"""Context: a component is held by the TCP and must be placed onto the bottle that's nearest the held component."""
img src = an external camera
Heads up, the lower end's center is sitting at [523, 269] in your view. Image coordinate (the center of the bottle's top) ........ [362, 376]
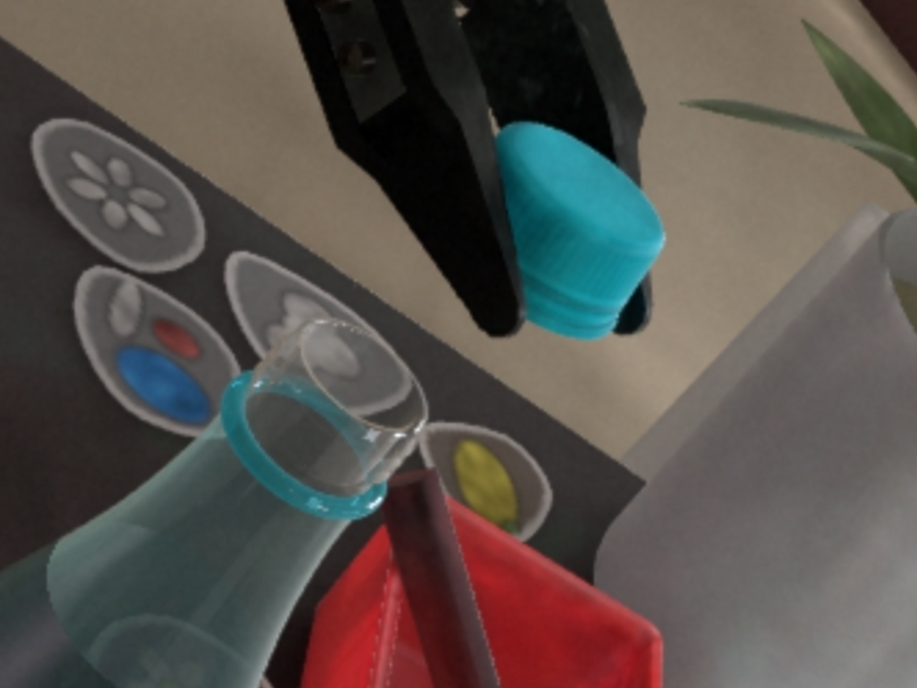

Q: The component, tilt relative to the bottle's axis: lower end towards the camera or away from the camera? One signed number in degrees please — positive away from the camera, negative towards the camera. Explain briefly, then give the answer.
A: If it were straight, the component would be seen about 64° from end-on
It's seen about 67° from end-on
Its upper end leans 67 - 64 = 3° away from the camera, so its lower end points towards the camera
So: -3
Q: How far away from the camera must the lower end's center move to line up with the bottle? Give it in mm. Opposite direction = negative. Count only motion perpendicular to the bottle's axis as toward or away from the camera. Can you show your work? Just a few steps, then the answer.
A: Lower end at [523, 269], bottle at [362, 376]
Gap along the axis ≈ 25.5 mm
Pushed straight on, it lands at [427, 380]
Its miss has a component of 38.7 px away from the camera
Scale that way ≈ 3.22 px/mm
Offset = 38.7 / 3.22 = 12.0 mm
So: -12.0
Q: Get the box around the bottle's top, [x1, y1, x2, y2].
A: [294, 316, 428, 436]
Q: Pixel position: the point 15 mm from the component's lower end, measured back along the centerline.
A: [578, 193]
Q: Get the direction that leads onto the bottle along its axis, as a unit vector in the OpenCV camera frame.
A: [-0.61, 0.64, 0.46]
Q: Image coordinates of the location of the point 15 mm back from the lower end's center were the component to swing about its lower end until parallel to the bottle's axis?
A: [583, 200]
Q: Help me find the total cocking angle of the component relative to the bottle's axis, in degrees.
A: 5°
